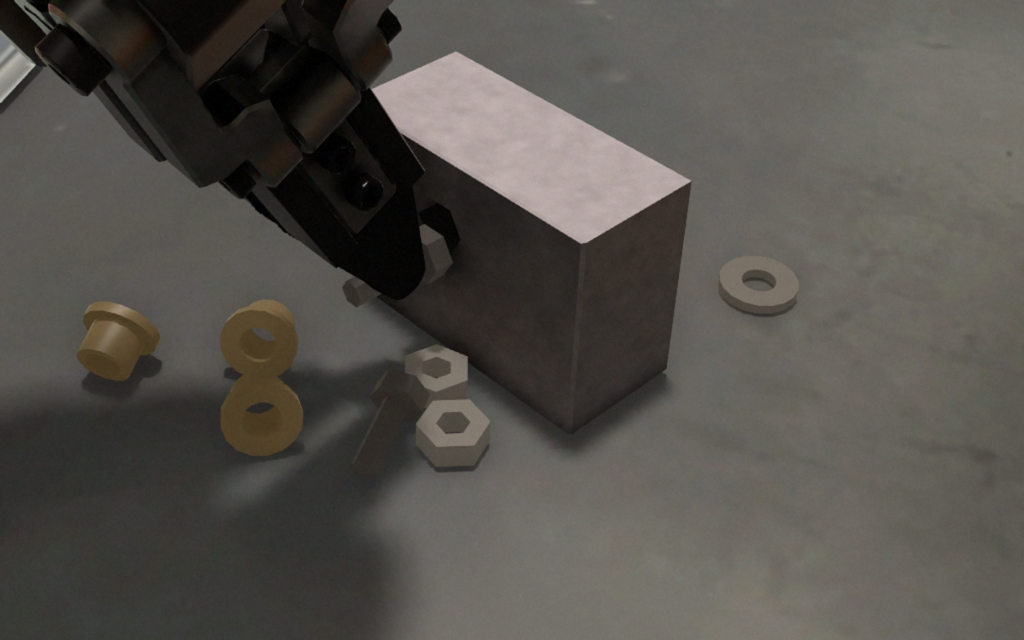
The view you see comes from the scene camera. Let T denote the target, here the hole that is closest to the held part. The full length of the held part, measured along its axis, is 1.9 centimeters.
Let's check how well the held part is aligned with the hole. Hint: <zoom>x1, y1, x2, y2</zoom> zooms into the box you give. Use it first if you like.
<zoom>360, 100, 560, 300</zoom>
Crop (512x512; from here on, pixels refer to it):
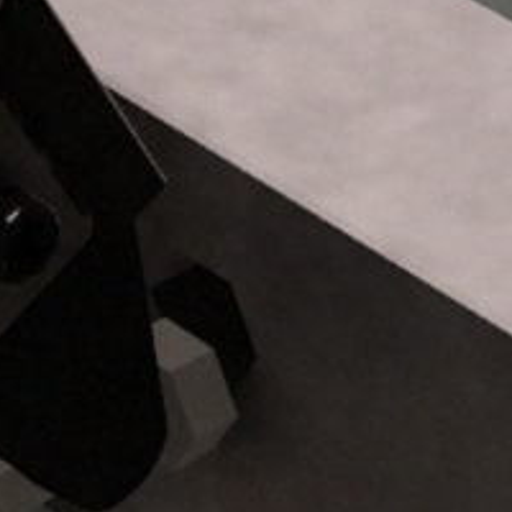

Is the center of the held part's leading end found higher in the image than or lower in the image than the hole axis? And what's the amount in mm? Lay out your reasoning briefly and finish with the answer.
Leading end at (189, 383), hole at (203, 323)
Gap along the axis ≈ 1.2 mm
Pushed straight in, it lands at (202, 376)
Its miss has a component of 46.4 px down in the image
Scale that way ≈ 14.41 px/mm
Offset = 46.4 / 14.41 = 3.2 mm
=> lower, 3.2 mm

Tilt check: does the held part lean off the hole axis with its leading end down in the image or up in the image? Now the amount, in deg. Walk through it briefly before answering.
Leading end at (189, 383)
10 mm back along its center line: (80, 442)
If it were straight, that would be at (80, 442)
The difference has a component of 0.4 px up in the image
At about 14.68 px/mm, that's 0.4 / 14.68 = 0.0 mm
Its rear end leans asin(0.0 / 10) = 0° that way
=> 0 degrees

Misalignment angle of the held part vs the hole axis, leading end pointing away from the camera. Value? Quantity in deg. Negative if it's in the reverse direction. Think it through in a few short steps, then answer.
Leading end at (189, 383)
10 mm back along its center line: (80, 442)
If it were straight, that would be at (80, 442)
The difference has a component of 0.1 px away from the camera
At about 7.36 px/mm, that's 0.1 / 7.36 = 0.0 mm
Its rear end leans asin(0.0 / 10) = 0° that way
=> 0

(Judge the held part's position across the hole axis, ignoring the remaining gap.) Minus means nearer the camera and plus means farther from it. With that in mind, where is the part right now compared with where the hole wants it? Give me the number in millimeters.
+3.3 mm

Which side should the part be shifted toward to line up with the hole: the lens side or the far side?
the lens side

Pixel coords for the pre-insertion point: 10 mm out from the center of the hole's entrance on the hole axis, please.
(93, 381)

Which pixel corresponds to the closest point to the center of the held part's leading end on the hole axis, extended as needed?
(190, 330)

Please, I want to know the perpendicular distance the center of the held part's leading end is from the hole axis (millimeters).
4.6 mm
